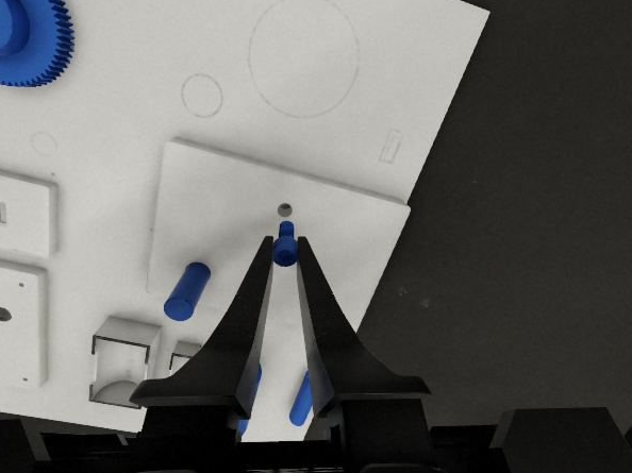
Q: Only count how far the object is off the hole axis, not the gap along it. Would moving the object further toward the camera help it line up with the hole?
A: Yes
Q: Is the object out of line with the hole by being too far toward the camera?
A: No
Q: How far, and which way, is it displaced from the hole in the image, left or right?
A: 1.5 mm right
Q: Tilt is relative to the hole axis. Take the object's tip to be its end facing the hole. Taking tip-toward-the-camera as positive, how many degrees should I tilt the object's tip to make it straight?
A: -5 degrees
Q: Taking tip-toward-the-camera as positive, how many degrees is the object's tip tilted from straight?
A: 5 degrees
